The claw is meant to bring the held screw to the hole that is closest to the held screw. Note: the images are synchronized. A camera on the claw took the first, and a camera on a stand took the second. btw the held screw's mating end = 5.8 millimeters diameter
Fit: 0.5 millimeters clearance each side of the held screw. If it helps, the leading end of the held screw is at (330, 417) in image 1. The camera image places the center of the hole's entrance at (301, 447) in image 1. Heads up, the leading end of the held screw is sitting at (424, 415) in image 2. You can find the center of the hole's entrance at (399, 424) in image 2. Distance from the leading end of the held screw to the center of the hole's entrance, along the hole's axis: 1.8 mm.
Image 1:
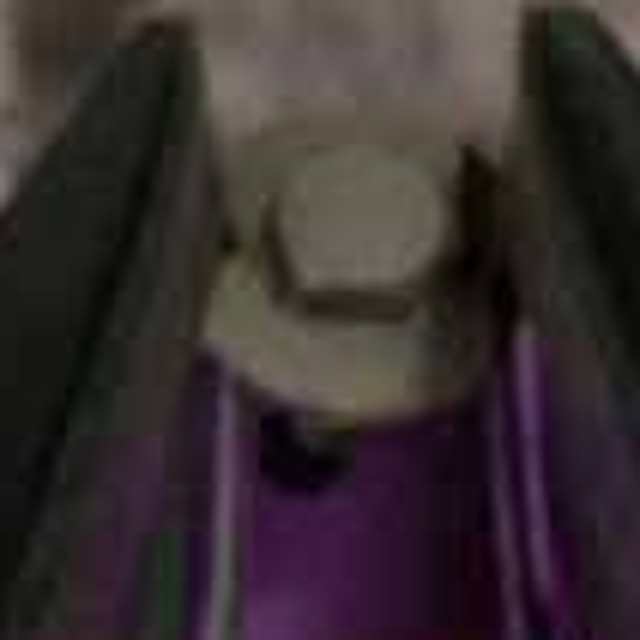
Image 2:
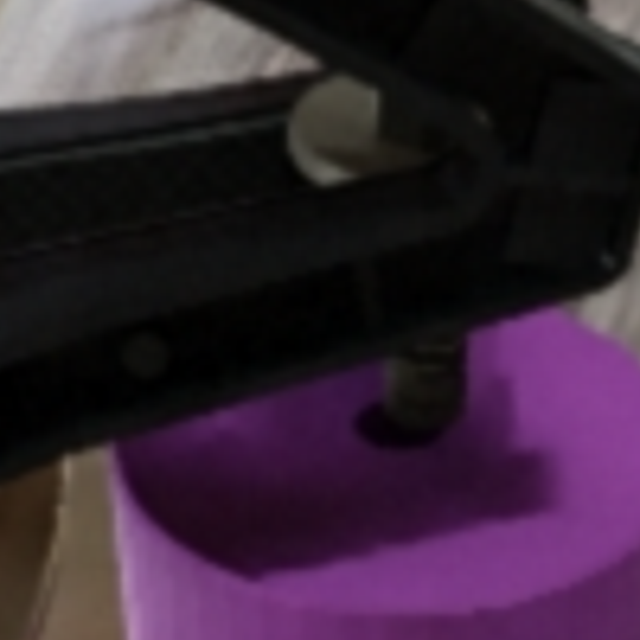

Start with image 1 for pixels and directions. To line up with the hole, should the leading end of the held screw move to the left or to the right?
Left
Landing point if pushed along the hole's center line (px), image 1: (329, 427)
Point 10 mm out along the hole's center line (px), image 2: (401, 303)
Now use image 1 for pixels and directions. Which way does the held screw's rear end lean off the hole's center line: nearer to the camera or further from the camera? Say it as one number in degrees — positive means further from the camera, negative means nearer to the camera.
1
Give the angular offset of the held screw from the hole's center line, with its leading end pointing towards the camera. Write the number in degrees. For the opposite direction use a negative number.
1
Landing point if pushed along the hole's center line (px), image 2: (424, 436)
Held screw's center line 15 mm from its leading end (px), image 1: (347, 314)
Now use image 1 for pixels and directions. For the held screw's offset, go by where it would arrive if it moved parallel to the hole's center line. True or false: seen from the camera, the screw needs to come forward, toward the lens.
True
